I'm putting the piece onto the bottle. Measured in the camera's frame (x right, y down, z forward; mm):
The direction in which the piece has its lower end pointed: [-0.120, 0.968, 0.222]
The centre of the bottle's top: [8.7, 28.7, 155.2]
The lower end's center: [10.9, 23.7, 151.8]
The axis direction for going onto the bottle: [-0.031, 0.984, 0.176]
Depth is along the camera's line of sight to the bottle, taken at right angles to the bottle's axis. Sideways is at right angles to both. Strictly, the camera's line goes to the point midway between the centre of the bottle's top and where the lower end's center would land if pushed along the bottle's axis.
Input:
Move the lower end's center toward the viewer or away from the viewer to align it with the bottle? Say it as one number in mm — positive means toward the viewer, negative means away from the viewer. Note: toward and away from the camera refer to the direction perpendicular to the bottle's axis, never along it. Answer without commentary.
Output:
-2.3

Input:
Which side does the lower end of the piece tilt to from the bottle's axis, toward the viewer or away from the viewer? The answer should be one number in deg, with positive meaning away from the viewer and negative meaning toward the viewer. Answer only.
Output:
2.3

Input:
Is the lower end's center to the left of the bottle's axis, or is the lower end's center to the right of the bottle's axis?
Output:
Right

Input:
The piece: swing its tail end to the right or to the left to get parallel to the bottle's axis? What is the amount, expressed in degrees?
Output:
Left, 5.3°
